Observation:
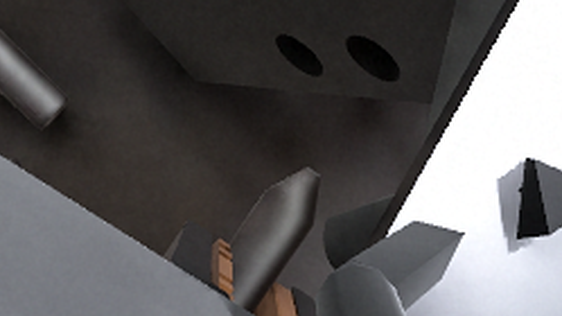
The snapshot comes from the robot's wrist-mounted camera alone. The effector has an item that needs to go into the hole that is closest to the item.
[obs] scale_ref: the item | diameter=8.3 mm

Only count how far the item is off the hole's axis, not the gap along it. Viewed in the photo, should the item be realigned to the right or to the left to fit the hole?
Left
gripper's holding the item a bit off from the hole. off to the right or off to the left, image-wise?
to the right
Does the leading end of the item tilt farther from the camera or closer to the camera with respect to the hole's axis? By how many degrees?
23 degrees closer
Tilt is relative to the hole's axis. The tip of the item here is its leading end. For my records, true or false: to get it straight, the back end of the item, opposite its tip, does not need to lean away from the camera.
True
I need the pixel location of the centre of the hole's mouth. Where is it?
(372, 58)
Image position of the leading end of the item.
(313, 172)
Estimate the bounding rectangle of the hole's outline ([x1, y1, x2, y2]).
[345, 35, 400, 82]
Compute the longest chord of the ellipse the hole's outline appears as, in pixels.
66
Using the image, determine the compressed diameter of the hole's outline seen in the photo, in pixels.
29
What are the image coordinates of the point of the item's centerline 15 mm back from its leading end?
(253, 260)
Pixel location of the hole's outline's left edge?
(346, 38)
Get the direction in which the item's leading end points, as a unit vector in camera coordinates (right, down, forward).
[0.54, -0.80, -0.24]
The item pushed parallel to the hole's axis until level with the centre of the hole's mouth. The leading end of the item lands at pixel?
(391, 70)
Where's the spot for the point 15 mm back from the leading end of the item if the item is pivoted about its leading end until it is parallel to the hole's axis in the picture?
(248, 256)
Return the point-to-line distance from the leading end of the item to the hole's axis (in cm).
0.3
